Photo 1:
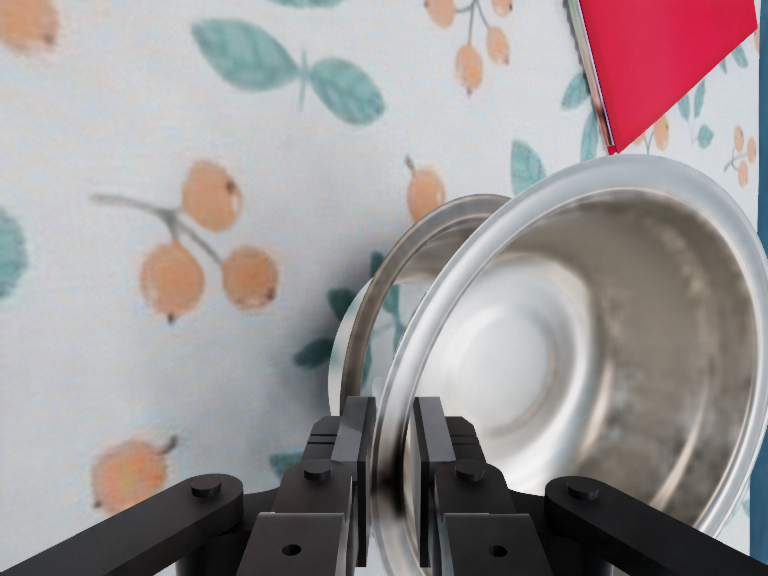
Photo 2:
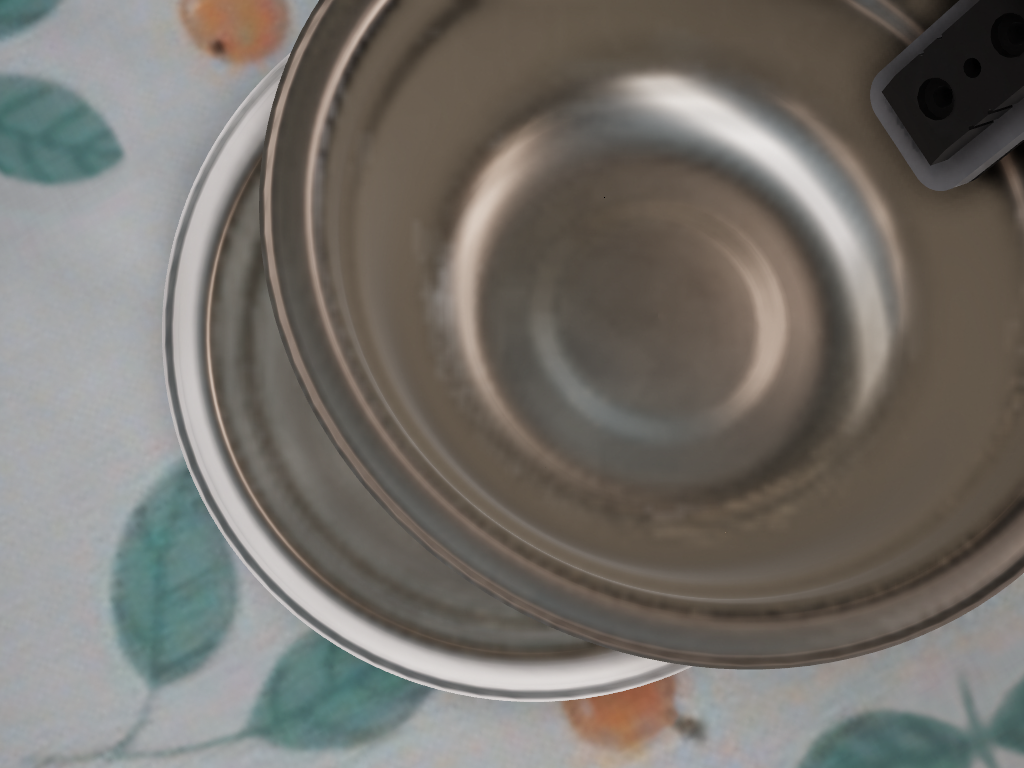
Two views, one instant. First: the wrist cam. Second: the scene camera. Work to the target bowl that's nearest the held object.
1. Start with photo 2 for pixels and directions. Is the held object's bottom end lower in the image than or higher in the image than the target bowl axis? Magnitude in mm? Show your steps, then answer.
Leading end at (655,318), target bowl at (533,325)
Gap along the axis ≈ 19.1 mm
Pushed straight in, it lands at (649,330)
Its miss has a component of 5.1 px down in the image
Scale that way ≈ 5.58 px/mm
Offset = 5.1 / 5.58 = 0.9 mm
So: lower, 0.9 mm

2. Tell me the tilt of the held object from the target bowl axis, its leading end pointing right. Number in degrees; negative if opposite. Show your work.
Leading end at (655,318)
30 mm back along its center line: (697,250)
If it were straight, that would be at (668,295)
The difference has a component of 30.1 px right
At about 6.59 px/mm, that's 30.1 / 6.59 = 4.6 mm
Its back end leans asin(4.6 / 30) = 9° that way, so its leading end points left
So: -9

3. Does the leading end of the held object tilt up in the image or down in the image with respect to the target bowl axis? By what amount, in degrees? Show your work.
Leading end at (655,318)
30 mm back along its center line: (697,250)
If it were straight, that would be at (668,295)
The difference has a component of 45.7 px up in the image
At about 6.53 px/mm, that's 45.7 / 6.53 = 7.0 mm
Its back end leans asin(7.0 / 30) = 13° that way, so its leading end points down in the image
So: down, 13 degrees
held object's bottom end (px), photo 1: (500,371)
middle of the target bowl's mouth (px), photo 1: (490,384)
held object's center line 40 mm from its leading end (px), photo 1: (595,419)
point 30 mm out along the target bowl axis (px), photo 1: (565,398)
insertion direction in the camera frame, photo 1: [-0.66, -0.04, 0.75]
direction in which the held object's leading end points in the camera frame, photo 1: [-0.45, -0.19, 0.87]
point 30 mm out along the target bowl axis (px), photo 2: (532,305)
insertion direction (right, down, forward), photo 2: [0.02, 0.08, 1.00]
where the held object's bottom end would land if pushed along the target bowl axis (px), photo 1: (455,363)

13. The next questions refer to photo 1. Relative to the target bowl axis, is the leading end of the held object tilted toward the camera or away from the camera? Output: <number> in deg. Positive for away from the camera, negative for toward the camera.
11

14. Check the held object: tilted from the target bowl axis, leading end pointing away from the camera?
yes
